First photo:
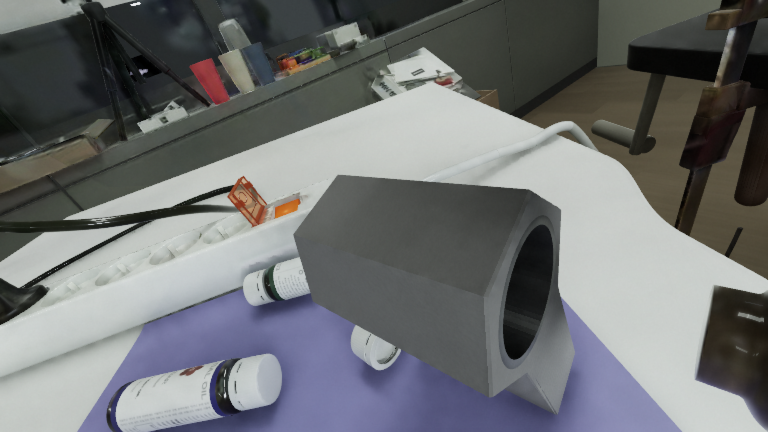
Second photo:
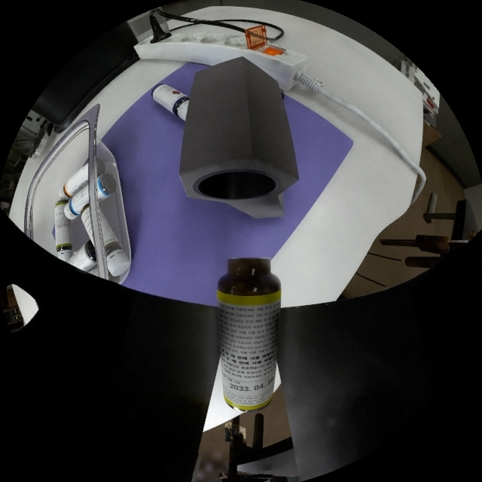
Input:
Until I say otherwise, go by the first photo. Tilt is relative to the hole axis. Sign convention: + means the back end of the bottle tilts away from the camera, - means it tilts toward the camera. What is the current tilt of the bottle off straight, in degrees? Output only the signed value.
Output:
-2

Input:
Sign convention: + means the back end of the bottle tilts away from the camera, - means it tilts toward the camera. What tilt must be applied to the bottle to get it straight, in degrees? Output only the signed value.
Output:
+2

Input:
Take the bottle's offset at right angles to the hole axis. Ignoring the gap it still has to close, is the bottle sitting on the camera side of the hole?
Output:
No

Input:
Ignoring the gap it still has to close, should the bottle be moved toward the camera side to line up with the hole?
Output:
Yes

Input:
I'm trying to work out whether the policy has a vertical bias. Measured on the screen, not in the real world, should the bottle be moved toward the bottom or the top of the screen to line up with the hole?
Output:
Bottom

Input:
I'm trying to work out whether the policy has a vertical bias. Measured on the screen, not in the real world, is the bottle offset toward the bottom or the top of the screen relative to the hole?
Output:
Top

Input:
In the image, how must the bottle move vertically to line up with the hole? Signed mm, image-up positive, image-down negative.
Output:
-1.4 mm
